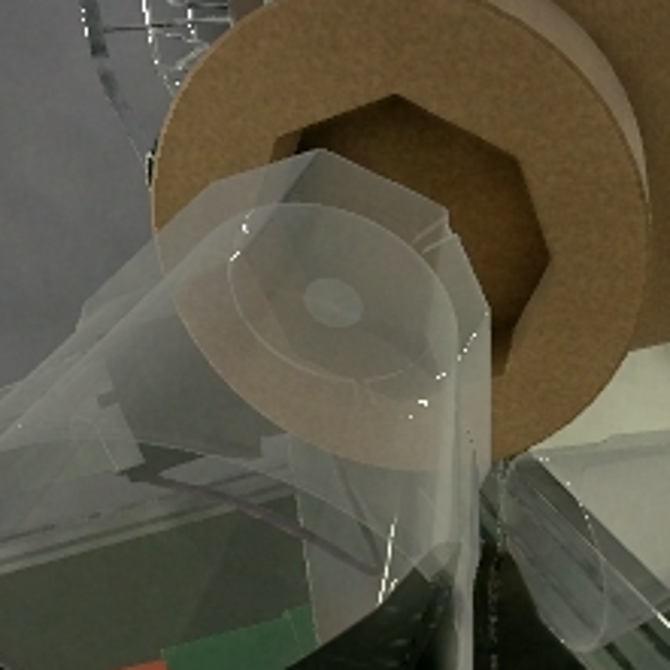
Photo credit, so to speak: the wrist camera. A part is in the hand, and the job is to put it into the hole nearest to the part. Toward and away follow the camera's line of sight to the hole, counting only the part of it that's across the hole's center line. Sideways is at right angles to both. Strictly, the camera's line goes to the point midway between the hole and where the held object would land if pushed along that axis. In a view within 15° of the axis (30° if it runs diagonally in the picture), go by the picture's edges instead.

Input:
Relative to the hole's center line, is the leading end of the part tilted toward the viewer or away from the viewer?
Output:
Toward

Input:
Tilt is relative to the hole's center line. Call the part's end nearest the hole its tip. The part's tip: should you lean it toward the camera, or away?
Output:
away

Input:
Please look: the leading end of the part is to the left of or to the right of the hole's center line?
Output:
Left

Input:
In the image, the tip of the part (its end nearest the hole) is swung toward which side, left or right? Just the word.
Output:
left
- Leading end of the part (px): (337, 293)
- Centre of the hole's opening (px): (397, 263)
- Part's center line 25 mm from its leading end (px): (308, 366)
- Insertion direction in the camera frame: [0.10, -0.57, 0.81]
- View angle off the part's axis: 38°
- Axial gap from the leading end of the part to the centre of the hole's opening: 21.9 mm
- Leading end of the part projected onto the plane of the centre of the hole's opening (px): (360, 256)
